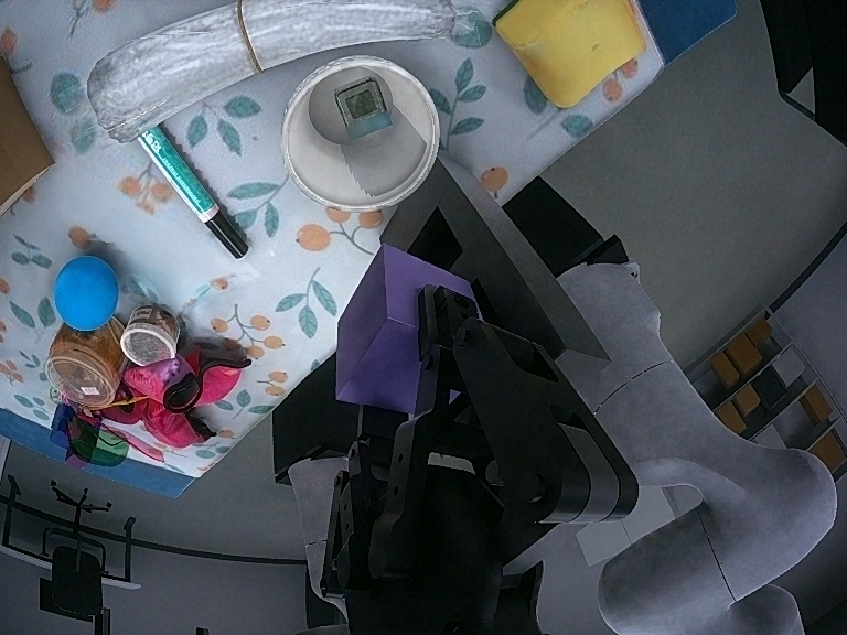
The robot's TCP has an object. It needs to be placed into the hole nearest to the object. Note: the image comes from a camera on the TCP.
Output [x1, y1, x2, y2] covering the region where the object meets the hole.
[290, 220, 540, 470]
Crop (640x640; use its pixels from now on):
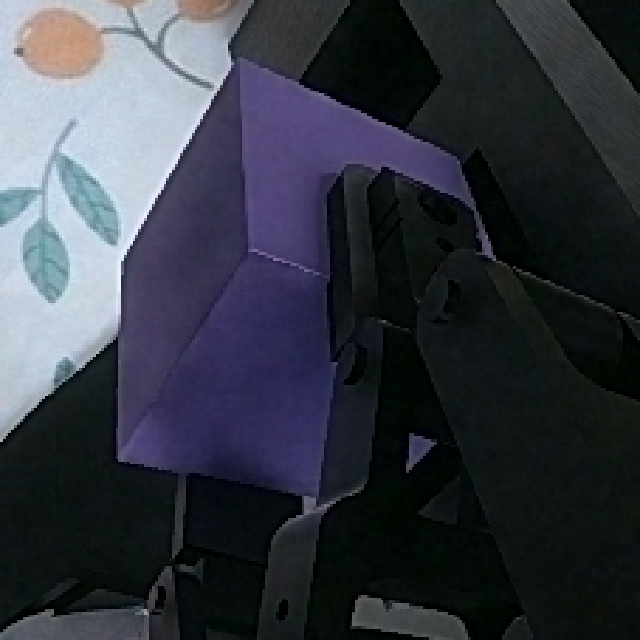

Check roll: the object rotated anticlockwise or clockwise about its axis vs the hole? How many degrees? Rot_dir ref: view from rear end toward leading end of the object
clockwise, 0.8°

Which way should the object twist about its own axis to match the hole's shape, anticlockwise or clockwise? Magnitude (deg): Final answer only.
anticlockwise, 0.8°

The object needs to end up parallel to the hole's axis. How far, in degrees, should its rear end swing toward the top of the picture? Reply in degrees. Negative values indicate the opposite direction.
-3.9

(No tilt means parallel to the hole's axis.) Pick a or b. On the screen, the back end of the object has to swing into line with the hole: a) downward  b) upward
a

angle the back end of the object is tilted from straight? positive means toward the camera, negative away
-6.6°

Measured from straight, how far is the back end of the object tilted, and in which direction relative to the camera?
6.6°, away from the camera

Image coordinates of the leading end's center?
[420, 330]

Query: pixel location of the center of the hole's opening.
[441, 336]

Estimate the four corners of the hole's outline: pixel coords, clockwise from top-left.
[478, 145], [585, 353], [401, 526], [337, 323]

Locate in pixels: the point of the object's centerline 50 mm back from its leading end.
[173, 255]

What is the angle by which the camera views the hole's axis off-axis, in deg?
51.5°

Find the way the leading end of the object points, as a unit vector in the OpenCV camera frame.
[0.86, 0.28, 0.41]

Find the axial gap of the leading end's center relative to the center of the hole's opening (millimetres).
5 mm

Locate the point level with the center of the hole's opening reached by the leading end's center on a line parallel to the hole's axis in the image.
[441, 335]
